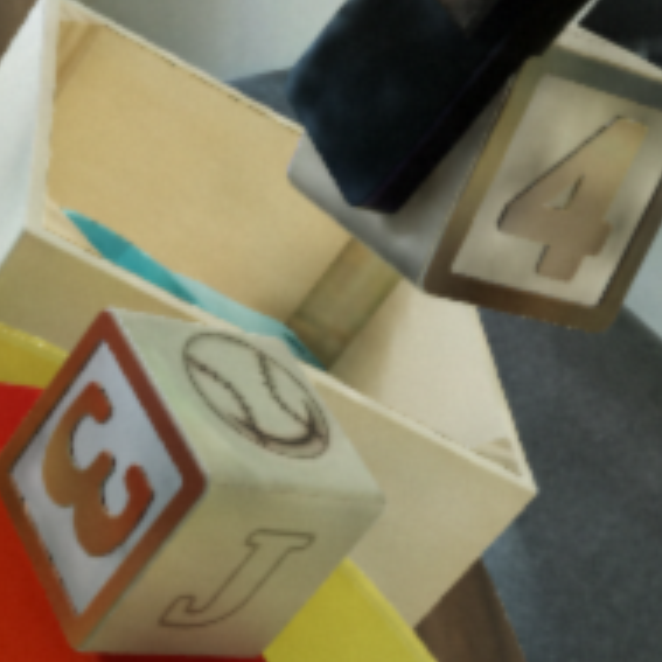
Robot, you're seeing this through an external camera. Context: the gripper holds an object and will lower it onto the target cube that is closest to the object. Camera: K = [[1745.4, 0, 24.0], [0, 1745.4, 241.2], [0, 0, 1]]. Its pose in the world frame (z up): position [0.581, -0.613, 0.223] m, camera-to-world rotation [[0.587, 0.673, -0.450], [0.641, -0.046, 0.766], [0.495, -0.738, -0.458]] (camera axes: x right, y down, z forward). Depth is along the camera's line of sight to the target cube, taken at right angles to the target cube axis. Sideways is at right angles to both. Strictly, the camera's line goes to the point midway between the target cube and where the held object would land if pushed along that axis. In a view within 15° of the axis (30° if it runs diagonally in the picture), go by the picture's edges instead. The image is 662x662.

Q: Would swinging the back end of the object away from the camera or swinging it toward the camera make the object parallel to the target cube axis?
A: Toward
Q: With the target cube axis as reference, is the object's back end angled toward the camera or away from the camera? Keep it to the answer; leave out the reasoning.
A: Away
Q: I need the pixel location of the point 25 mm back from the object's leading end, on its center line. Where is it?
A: [531, 67]
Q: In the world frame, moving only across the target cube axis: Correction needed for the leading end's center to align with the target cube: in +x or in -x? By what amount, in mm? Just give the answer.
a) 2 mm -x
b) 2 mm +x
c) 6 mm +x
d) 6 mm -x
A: a
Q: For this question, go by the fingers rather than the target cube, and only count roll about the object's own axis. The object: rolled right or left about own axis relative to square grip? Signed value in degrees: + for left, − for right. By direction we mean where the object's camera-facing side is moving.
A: 5
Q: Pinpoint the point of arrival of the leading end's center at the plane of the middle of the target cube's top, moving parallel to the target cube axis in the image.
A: [320, 402]
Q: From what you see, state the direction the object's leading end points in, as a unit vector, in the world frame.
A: [0.25, -0.04, -0.97]
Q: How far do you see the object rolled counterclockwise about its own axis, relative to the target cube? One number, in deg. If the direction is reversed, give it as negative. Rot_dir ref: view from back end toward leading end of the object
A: -7
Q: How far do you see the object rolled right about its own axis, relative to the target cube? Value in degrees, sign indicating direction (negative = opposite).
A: -7
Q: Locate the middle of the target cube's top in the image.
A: [249, 401]
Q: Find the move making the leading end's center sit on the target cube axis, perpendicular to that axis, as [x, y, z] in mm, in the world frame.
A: [-2.3, -13.7, 0.0]
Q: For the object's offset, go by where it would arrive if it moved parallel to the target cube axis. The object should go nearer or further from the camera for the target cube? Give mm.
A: Nearer, 12 mm.
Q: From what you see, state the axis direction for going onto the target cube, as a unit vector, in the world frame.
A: [0.00, 0.00, -1.00]
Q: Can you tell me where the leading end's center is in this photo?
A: [438, 258]
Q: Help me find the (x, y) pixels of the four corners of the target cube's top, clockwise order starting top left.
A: [104, 299], [282, 333], [395, 503], [210, 482]
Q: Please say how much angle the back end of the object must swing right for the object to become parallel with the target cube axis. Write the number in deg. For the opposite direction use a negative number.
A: 13
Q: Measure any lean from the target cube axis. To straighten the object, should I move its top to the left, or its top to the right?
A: Top to the right
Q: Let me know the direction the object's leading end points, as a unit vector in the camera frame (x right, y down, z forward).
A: [-0.36, 0.88, 0.30]
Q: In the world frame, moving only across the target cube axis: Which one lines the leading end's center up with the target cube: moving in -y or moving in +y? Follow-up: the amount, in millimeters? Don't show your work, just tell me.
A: -y, 14 mm
